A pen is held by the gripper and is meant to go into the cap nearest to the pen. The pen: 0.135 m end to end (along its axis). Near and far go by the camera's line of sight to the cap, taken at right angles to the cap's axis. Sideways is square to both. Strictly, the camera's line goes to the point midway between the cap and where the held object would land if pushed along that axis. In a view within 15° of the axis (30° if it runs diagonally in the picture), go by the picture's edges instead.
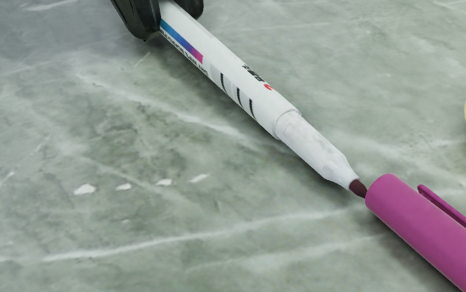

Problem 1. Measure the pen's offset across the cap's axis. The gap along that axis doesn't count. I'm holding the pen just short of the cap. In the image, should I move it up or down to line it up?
up
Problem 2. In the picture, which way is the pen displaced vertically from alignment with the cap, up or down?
Down
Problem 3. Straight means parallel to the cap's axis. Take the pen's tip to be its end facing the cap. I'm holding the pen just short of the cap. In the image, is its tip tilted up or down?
Down
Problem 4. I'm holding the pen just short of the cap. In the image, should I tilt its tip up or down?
Up
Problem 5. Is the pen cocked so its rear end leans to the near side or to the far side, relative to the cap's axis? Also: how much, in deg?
Near side, 1°
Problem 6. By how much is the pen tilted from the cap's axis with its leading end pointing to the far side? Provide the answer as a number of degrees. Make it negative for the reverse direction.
1
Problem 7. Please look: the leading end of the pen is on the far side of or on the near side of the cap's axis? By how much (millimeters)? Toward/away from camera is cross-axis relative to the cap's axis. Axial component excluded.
Near side, 1.5 mm
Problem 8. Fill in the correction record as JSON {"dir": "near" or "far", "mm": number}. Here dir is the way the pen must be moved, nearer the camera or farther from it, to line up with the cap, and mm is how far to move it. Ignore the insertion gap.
{"dir": "far", "mm": 1.5}
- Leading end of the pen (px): [368, 197]
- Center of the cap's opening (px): [381, 191]
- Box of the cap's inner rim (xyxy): [367, 175, 395, 207]
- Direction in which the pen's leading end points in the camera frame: [0.61, 0.57, -0.54]
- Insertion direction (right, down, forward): [0.62, 0.54, -0.56]
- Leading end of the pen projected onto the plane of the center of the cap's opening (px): [370, 199]
